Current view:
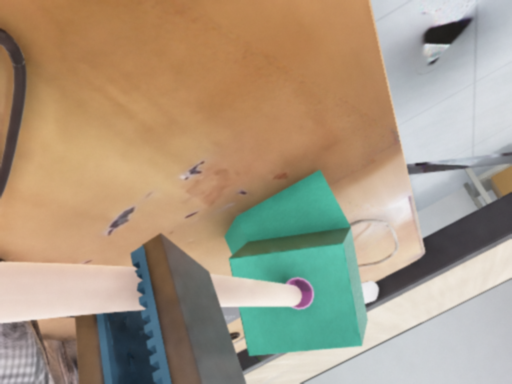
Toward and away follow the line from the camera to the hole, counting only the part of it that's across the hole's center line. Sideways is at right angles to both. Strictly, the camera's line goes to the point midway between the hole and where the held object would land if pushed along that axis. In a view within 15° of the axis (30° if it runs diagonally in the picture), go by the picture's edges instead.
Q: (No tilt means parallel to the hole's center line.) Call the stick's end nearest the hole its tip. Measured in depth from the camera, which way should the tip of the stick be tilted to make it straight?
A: Toward the camera
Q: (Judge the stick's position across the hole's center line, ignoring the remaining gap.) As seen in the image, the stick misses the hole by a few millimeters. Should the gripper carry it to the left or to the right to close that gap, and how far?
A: To the right, 2.3 mm
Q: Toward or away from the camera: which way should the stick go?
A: Toward the camera
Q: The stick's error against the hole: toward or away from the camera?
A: Away
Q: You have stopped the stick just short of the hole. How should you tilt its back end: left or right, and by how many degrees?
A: Right, 11°
